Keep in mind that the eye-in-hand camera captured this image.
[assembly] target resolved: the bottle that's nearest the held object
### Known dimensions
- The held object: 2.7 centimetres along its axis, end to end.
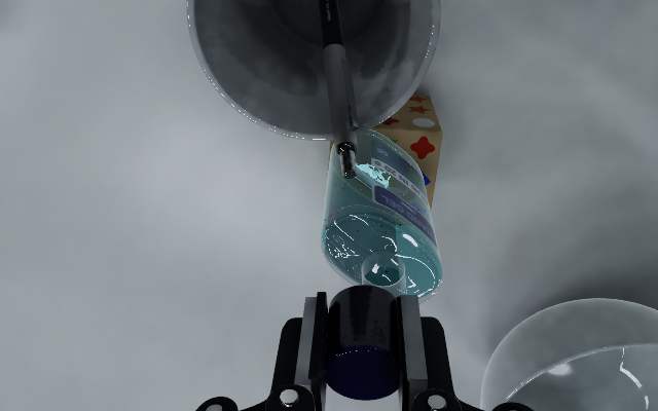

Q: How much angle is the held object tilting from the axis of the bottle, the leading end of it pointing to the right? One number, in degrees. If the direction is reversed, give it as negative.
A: 1
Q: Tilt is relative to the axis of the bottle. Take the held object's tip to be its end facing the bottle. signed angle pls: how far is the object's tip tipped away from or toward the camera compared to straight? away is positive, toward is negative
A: -6°
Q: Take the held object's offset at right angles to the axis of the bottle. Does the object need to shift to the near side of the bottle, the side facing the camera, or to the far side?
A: near
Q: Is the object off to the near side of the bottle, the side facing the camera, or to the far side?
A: far
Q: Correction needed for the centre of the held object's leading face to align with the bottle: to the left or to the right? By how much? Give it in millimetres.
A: Right, 6.5 mm
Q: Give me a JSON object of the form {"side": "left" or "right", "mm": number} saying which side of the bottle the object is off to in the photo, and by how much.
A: {"side": "left", "mm": 6.5}
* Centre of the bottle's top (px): (382, 269)
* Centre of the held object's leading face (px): (364, 310)
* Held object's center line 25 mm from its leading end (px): (364, 371)
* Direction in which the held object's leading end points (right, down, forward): [0.06, -0.57, 0.82]
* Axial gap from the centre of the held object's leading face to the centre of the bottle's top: 19.1 mm
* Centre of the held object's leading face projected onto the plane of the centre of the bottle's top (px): (364, 277)
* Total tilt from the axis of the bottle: 6°
